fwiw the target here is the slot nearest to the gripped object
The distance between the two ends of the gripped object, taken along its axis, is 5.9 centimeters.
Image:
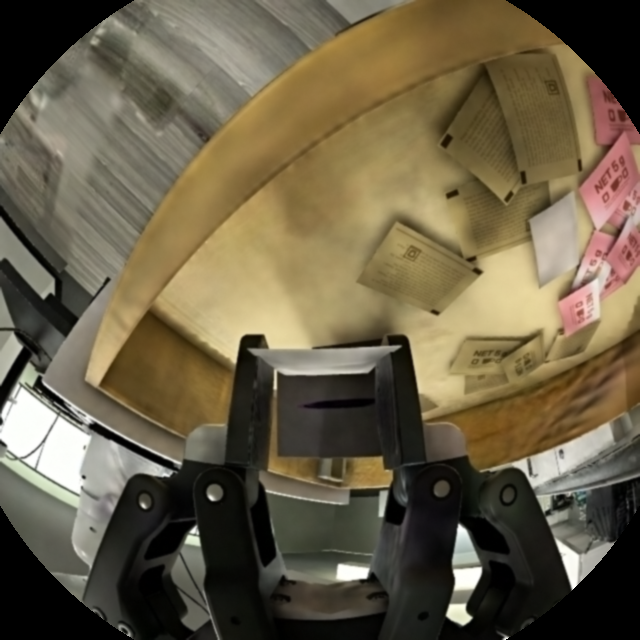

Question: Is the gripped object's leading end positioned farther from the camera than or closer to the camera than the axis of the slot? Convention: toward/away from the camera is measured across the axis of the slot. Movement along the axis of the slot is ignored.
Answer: farther

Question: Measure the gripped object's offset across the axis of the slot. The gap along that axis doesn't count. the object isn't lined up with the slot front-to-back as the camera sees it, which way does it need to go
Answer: forward, toward the camera

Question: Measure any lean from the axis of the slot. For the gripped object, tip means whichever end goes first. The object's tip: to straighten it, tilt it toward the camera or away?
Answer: Toward, by 16°.

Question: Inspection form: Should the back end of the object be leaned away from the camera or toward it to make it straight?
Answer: The back end should be leaned 16° away from the camera.

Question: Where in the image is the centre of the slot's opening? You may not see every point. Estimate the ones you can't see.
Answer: (340, 403)

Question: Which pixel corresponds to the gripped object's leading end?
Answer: (327, 374)

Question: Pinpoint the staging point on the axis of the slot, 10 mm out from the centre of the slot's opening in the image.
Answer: (335, 402)

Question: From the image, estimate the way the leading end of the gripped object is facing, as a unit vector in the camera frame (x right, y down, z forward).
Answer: [0.05, 0.31, 0.95]

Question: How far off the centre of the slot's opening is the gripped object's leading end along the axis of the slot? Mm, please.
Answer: Unclear from nearly end-on: roughly 5 to 18 mm. A look from the side would help.

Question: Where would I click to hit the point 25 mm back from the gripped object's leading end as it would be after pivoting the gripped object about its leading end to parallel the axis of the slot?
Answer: (307, 362)

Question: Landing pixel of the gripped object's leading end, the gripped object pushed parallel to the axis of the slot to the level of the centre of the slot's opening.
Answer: (333, 377)

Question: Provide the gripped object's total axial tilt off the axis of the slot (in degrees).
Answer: 16
